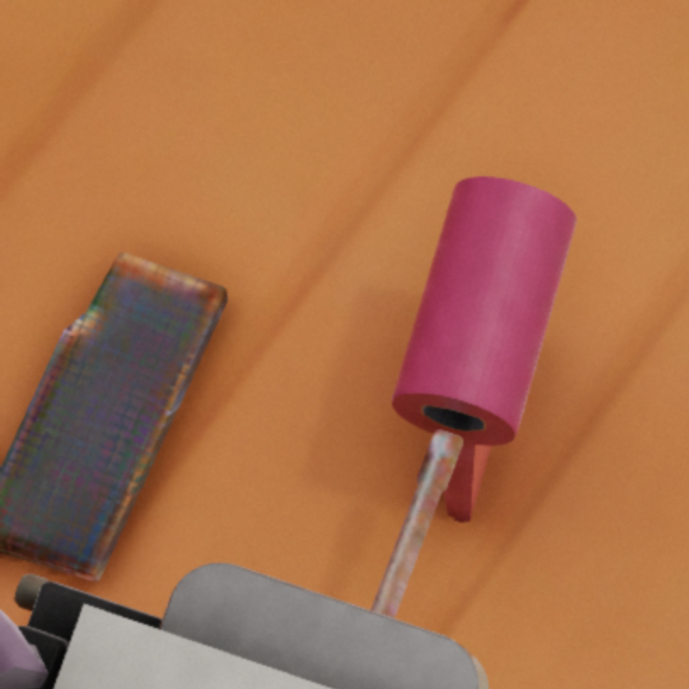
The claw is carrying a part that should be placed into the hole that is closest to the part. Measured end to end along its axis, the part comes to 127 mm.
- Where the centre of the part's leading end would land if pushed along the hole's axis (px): [452, 426]
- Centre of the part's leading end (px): [450, 433]
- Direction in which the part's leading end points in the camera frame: [0.33, -0.89, 0.33]
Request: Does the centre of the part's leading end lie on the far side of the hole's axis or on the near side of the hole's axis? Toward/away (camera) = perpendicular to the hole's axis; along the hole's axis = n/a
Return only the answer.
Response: Far side
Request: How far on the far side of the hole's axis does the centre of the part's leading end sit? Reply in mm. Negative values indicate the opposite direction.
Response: +3.5
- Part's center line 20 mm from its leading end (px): [409, 541]
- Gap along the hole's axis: 1.4 mm
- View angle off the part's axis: 72°
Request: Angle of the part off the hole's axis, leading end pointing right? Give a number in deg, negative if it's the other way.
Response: +4
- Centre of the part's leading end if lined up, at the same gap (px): [451, 427]
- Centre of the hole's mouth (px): [453, 419]
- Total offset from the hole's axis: 3.5 mm
